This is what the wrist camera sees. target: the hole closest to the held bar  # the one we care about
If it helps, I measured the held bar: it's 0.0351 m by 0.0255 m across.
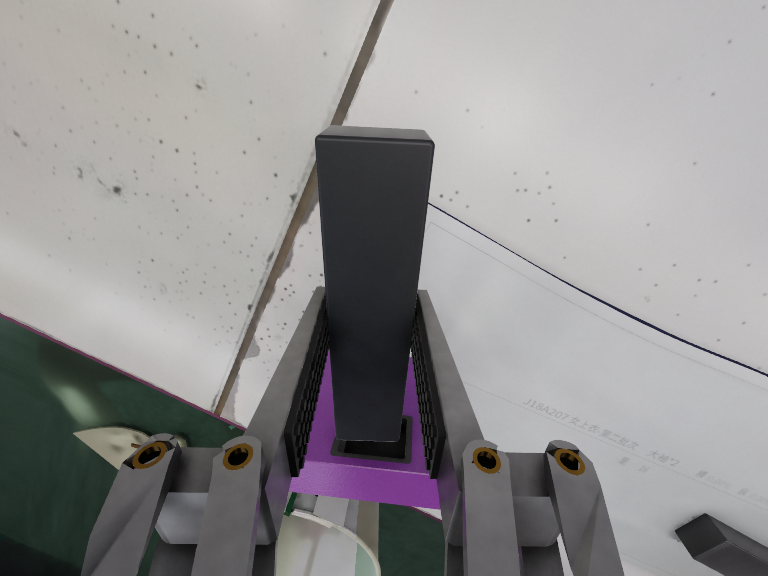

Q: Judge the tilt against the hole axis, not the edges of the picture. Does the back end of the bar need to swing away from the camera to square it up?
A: Yes
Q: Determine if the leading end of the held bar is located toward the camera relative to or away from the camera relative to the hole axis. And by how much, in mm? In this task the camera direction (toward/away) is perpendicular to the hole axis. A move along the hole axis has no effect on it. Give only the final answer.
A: toward, 7 mm
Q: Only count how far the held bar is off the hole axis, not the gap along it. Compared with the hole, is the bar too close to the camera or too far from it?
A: Too close
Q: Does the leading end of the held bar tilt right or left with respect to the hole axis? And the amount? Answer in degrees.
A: left, 1 degree
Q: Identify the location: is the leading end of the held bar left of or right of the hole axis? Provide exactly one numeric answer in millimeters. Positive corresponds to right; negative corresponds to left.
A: -3
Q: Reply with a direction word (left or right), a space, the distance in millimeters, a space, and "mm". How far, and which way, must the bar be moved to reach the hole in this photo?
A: right 3 mm
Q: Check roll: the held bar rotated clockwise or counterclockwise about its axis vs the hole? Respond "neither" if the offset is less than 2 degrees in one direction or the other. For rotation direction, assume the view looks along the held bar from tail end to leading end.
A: counterclockwise
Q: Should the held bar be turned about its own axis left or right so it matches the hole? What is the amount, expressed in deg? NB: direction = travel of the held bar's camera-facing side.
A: left, 6 degrees
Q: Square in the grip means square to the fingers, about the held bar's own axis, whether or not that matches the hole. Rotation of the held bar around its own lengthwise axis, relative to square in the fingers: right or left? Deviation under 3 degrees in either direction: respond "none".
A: none
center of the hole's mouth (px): (374, 434)
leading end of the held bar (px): (368, 420)
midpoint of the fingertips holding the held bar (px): (371, 309)
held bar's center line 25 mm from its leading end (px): (369, 392)
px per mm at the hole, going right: 1.6
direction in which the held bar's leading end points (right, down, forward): [-0.04, 0.84, 0.55]
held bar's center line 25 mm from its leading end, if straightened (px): (368, 386)
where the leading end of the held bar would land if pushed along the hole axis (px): (368, 443)
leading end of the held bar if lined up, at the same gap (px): (374, 411)
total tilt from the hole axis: 10 degrees
